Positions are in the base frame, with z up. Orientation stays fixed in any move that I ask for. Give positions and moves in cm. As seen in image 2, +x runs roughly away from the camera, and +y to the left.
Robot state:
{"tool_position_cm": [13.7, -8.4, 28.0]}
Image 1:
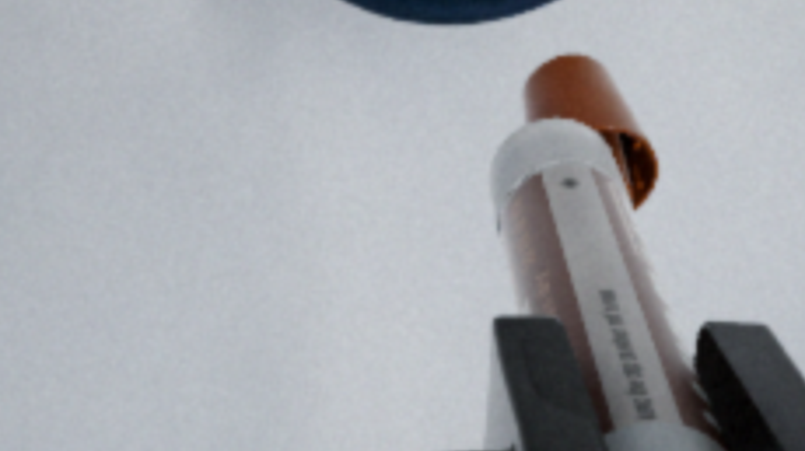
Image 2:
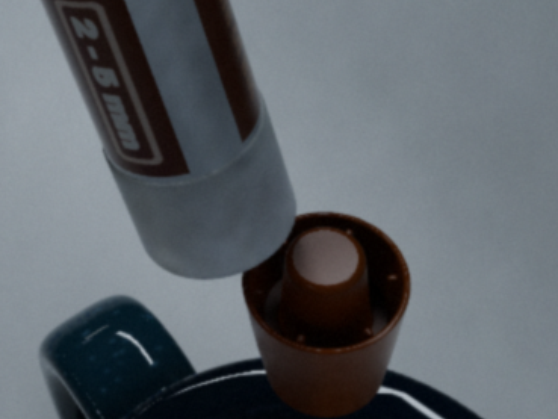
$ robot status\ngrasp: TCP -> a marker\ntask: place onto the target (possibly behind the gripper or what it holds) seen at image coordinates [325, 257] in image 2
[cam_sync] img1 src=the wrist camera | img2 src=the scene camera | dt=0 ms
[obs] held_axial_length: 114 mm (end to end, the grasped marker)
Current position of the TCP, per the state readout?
[13.7, -8.4, 28.0]
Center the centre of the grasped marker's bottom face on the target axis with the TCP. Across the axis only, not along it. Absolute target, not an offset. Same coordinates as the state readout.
[13.4, -9.6, 28.0]
